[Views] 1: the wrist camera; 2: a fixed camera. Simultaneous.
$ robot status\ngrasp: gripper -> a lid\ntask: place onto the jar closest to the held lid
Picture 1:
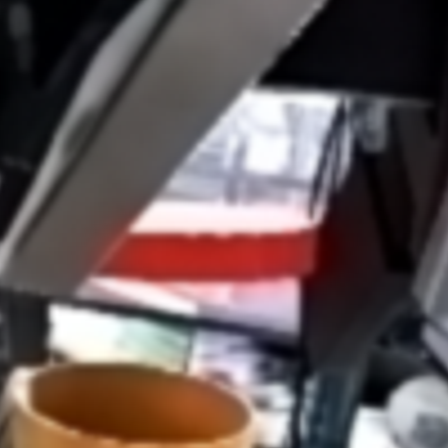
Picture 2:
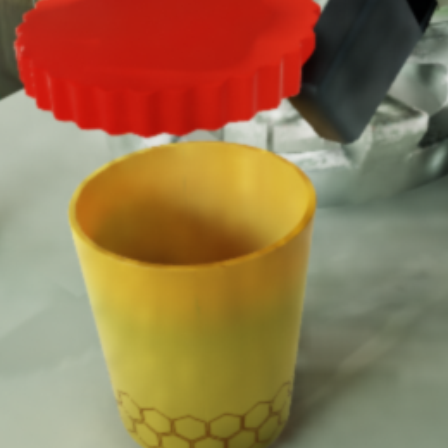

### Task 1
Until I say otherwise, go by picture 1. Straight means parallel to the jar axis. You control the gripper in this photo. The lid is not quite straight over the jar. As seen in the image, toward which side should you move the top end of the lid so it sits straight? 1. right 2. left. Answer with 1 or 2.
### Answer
1
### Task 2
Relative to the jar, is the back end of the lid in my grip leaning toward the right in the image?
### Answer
No
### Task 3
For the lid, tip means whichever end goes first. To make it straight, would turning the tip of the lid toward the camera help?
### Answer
No
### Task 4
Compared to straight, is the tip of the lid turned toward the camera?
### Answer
Yes
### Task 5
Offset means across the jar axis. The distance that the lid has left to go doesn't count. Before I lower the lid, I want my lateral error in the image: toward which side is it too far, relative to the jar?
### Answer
The right.
